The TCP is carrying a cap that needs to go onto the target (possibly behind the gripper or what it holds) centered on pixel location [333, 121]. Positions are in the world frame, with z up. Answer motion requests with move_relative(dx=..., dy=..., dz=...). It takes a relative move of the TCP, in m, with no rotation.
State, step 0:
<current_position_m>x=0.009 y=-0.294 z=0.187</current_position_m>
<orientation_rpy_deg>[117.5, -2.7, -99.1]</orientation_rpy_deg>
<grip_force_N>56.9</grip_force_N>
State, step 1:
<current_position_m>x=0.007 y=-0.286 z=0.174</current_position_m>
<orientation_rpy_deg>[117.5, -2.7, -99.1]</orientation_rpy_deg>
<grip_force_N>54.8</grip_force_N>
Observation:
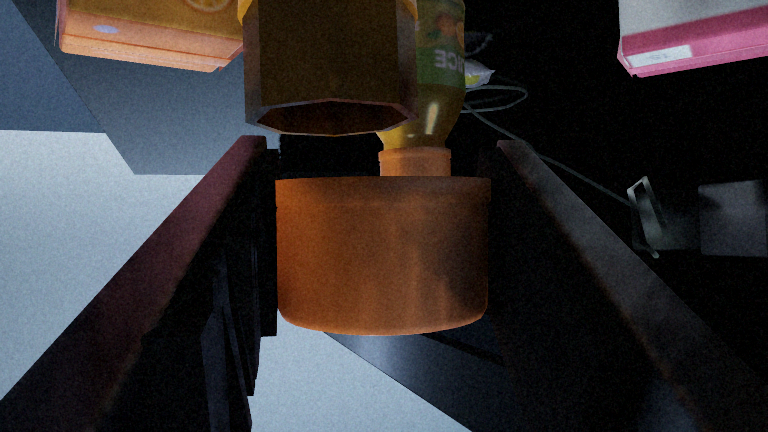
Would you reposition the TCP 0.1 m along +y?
move_relative(dx=0.000, dy=0.100, dz=0.000)
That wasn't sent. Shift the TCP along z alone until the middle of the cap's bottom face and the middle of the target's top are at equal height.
move_relative(dx=0.000, dy=0.000, dz=-0.009)
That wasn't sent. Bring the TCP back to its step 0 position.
move_relative(dx=0.002, dy=-0.008, dz=0.013)
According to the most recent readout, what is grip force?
54.8 N
